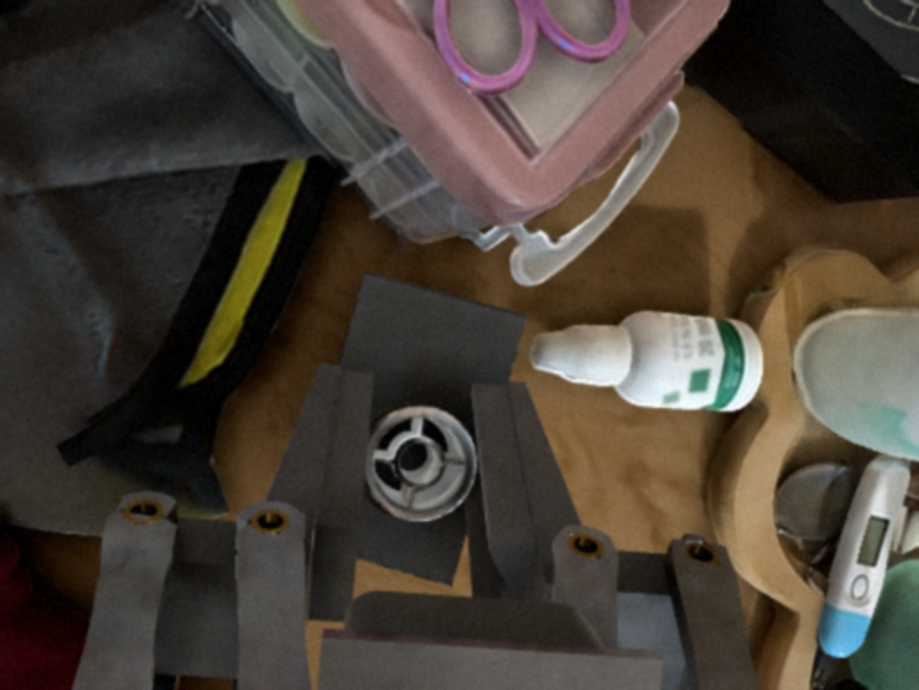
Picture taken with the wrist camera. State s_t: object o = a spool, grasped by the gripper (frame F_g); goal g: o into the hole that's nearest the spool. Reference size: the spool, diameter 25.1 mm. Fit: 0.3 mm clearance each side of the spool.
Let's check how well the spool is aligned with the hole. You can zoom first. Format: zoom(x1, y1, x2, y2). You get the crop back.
zoom(290, 330, 490, 530)
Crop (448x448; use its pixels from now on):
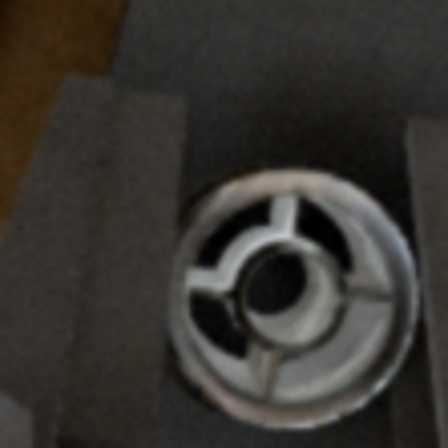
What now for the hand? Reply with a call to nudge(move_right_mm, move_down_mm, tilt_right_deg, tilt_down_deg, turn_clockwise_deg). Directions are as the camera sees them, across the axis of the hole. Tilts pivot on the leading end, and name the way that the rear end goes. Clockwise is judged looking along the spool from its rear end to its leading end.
nudge(-1.5, 4.0, -10, 2, 0)
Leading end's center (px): (267, 276)
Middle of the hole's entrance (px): (259, 307)
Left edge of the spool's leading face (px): (153, 276)
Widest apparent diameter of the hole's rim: 228 px
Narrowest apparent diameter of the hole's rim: 224 px
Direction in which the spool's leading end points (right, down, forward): [-0.12, 0.06, 0.99]
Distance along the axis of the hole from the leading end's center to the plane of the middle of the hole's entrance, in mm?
Hard to tell from nearly end-on: roughly 0 to 9 mm. A side view would help.
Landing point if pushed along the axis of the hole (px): (272, 271)
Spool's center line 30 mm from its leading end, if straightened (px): (233, 308)
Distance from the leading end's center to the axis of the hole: 4 mm
